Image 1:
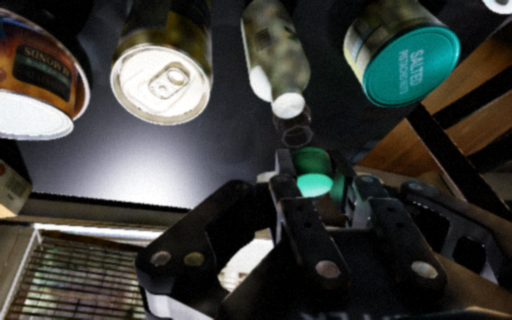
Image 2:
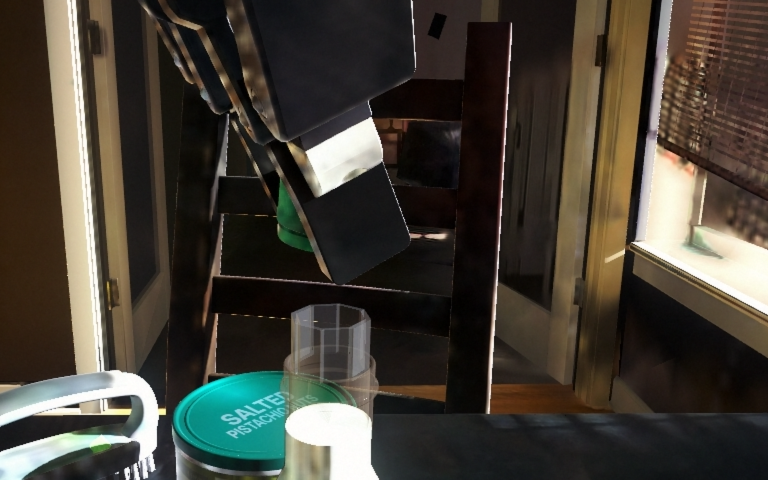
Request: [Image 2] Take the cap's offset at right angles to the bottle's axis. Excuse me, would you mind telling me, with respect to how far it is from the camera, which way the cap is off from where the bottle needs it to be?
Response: Too far from the camera

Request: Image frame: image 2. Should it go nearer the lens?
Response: Yes

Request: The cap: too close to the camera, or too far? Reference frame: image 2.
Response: Too far

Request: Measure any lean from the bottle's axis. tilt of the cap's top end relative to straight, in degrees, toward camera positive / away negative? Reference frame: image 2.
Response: +5.5°

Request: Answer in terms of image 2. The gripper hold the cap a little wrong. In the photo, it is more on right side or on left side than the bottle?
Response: Left side

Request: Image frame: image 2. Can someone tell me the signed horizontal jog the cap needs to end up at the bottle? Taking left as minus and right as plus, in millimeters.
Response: +1.1 mm

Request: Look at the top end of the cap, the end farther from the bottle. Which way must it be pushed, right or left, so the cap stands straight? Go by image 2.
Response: Left

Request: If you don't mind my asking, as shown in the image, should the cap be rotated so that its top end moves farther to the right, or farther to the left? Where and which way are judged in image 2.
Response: Its top end should move 3.7° farther to the left.
